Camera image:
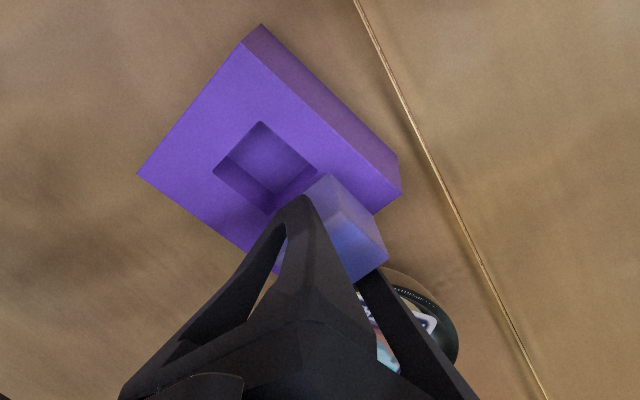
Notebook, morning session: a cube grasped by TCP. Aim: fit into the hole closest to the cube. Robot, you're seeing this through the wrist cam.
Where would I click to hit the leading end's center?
[322, 216]
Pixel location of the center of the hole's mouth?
[264, 171]
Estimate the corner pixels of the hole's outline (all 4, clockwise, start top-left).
[259, 119], [319, 171], [268, 216], [211, 171]
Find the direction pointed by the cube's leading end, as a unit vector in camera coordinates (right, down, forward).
[-0.11, -0.52, 0.85]
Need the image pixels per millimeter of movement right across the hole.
2.6
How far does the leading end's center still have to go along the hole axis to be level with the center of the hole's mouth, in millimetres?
5 mm
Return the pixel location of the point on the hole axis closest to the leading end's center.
[261, 178]
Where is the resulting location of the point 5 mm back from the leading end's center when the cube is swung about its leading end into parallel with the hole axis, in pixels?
[321, 223]
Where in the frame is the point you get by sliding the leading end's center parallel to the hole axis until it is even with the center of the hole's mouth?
[324, 208]
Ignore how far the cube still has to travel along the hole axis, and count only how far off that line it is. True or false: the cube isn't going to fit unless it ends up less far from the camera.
True
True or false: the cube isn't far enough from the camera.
False
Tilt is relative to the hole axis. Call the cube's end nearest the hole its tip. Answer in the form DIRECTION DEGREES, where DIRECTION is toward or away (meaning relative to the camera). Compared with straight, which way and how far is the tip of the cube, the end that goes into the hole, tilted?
away 5
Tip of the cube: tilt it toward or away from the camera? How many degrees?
Toward, 5°
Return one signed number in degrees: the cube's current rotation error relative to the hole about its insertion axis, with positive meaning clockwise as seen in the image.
6
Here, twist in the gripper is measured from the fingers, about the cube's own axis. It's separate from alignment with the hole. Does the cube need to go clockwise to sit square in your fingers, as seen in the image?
No
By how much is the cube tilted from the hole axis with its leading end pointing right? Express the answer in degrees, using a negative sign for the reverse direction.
-11
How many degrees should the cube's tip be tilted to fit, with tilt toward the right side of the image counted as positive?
11°
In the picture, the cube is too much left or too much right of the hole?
Too much right
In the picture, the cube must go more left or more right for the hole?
More left
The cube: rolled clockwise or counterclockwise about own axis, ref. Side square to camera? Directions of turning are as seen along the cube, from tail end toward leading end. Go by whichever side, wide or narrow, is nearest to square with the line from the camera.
Counterclockwise
